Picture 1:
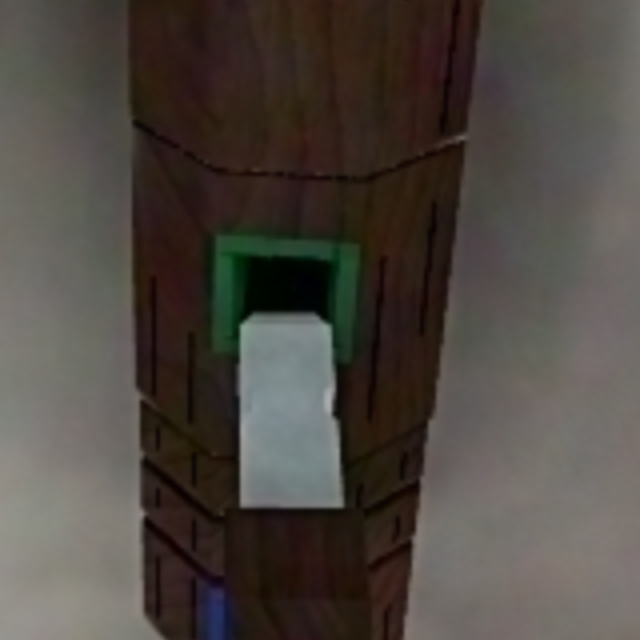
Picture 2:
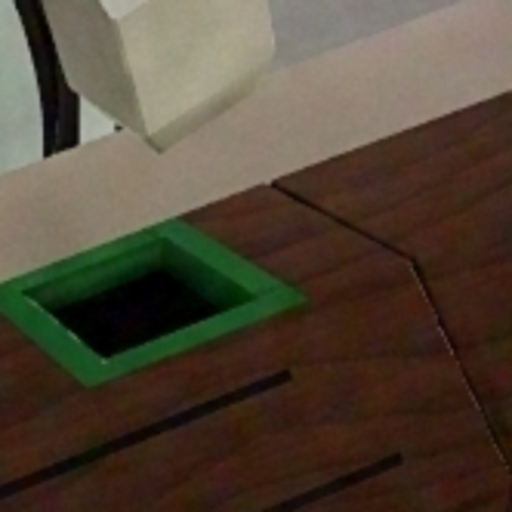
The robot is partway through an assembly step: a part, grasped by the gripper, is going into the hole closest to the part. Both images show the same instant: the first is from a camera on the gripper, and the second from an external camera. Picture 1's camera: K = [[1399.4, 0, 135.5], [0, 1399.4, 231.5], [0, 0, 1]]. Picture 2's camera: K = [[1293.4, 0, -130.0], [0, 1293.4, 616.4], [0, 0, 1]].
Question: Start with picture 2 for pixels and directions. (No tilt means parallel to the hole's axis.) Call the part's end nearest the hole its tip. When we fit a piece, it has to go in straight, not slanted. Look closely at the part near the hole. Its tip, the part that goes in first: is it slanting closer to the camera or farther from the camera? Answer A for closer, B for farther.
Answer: B

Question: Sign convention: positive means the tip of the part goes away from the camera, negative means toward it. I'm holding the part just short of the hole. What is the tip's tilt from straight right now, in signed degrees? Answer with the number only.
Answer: 12.2

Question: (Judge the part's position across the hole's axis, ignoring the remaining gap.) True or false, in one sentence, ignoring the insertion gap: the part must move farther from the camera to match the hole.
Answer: False, it must not move farther from the camera.

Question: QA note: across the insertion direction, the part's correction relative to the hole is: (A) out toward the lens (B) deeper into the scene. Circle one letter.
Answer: A

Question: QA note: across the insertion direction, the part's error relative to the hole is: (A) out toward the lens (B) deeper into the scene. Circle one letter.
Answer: B

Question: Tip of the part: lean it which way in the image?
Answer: Left

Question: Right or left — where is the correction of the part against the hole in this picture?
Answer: Left

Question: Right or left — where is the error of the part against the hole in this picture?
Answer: Right
